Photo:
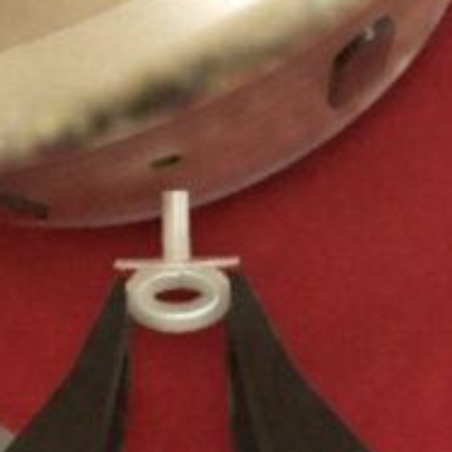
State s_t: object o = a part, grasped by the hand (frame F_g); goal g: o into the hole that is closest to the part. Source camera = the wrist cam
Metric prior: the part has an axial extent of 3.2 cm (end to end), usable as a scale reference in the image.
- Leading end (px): [174, 191]
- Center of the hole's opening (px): [166, 163]
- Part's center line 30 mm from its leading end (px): [178, 324]
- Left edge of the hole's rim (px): [152, 167]
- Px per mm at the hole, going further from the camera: 1.1
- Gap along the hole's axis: 5.1 mm
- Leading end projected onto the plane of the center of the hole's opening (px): [167, 171]
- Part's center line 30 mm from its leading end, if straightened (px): [217, 319]

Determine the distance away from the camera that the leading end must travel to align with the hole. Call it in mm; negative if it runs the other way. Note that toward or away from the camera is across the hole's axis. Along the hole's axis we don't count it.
-7.7

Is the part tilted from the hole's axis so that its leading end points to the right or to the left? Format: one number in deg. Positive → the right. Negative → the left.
16

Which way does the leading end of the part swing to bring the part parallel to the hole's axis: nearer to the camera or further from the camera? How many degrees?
Further, 5°

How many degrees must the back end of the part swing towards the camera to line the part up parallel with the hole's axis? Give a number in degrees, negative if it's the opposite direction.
5
